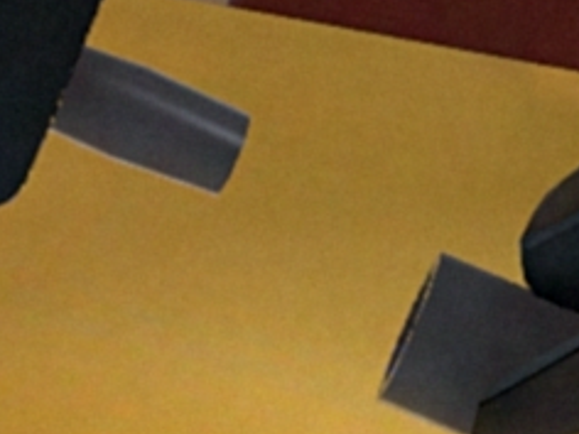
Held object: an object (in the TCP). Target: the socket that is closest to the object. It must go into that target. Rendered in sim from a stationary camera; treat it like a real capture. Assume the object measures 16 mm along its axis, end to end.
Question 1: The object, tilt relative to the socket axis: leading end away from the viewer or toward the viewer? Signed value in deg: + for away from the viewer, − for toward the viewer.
+9
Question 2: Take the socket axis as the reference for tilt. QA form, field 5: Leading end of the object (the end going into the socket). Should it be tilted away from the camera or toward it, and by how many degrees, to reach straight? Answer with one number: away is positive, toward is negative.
-9°
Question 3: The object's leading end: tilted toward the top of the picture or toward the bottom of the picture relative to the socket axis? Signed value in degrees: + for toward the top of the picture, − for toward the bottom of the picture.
+2
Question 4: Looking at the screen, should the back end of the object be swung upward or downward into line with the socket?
upward
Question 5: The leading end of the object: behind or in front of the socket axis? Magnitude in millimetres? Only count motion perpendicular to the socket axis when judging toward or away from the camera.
Can't tell exactly from this view: probably between 9.0 mm in front and 2.0 mm behind. A closer look or another angle would help.
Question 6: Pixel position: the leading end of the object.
(232, 154)
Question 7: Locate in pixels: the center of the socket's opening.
(409, 327)
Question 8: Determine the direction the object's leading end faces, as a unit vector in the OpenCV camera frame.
[0.93, 0.37, 0.04]
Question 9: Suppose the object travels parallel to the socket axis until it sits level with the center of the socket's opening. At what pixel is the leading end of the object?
(445, 247)
